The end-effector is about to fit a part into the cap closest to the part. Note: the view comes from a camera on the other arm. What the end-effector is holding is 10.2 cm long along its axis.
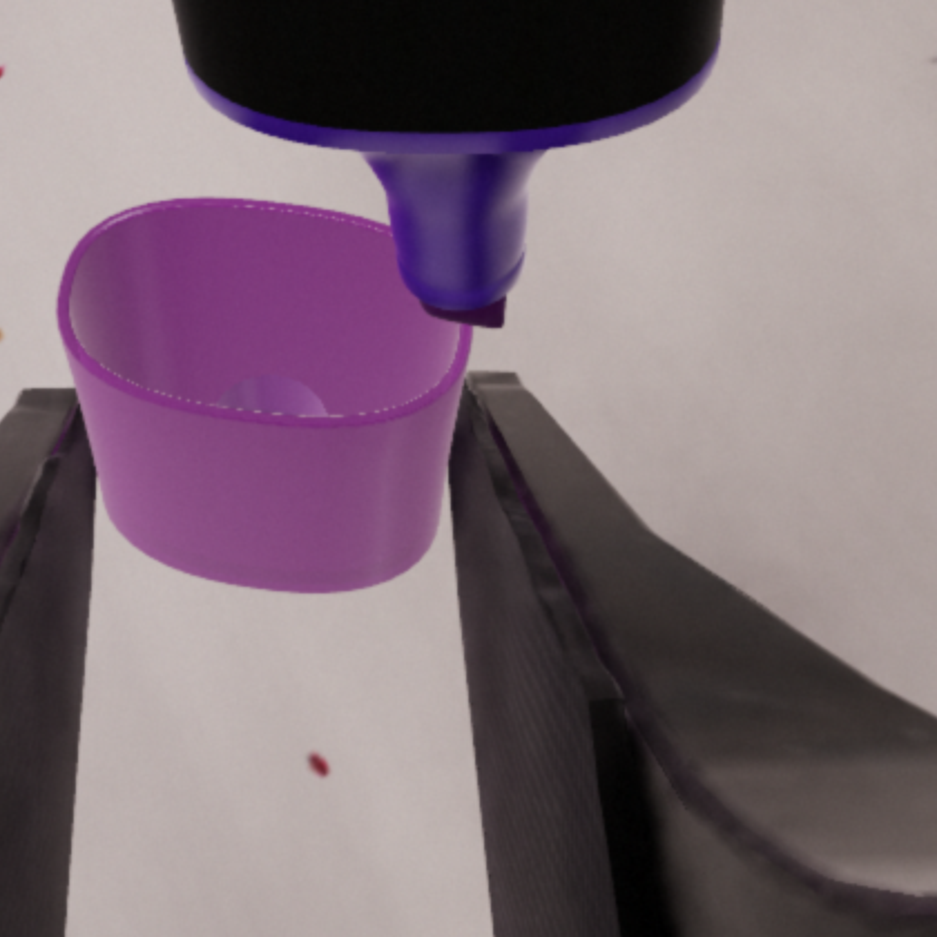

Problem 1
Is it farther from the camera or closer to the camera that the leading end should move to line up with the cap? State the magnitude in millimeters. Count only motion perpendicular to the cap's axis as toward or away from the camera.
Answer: Farther, 1.8 mm

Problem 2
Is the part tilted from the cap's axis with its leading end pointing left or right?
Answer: Right

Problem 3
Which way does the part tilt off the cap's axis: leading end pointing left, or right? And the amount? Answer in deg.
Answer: Right, 6°

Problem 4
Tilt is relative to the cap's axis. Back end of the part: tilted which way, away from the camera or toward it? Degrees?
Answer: Away from the camera, 7°

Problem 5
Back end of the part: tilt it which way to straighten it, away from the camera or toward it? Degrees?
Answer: Toward the camera, 7°
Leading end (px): (467, 323)
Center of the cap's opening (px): (264, 307)
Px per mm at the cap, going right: 15.5
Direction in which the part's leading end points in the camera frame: [0.11, 0.55, 0.83]
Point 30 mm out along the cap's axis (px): (253, 18)
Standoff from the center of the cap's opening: 2.5 mm
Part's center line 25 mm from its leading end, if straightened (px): (502, 87)
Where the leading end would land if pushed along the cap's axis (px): (464, 342)
